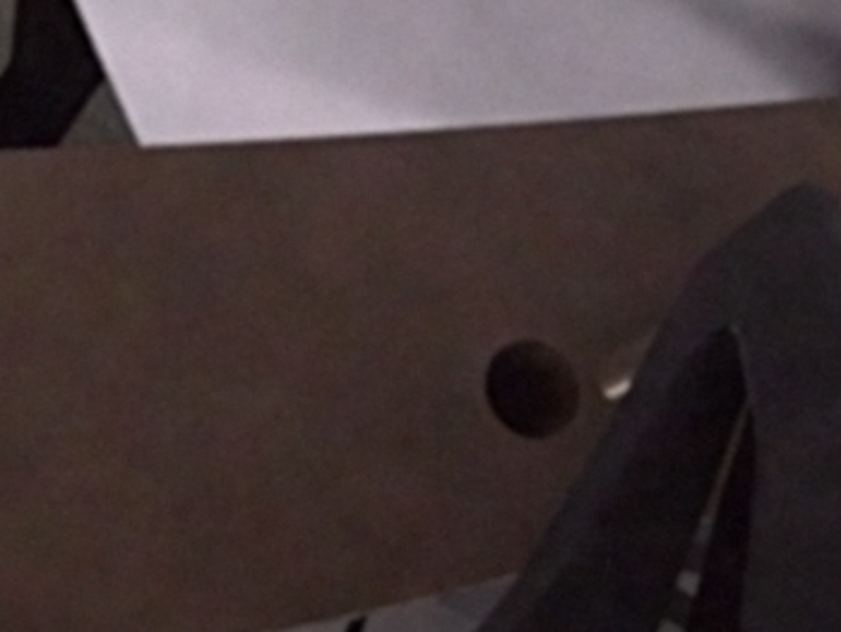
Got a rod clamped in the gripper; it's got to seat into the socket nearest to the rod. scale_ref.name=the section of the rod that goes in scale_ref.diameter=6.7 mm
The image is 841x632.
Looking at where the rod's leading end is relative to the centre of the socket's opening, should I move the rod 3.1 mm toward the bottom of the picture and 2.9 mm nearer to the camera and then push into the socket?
Not yet. That move goes the wrong way. Swing the rod's back end 6° nearer to the camera, pivoting on its leading end. Shift the rod 3.1 mm toward the top of the picture and 2.9 mm nearer to the camera. Then slide it straight in.
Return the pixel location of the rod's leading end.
(617, 378)
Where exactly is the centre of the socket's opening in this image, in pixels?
(532, 389)
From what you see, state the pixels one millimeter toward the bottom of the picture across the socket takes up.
9.3
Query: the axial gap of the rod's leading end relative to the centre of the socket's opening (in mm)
11.7
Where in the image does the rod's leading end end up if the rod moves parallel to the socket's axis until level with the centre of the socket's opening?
(567, 403)
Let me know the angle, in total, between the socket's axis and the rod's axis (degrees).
6
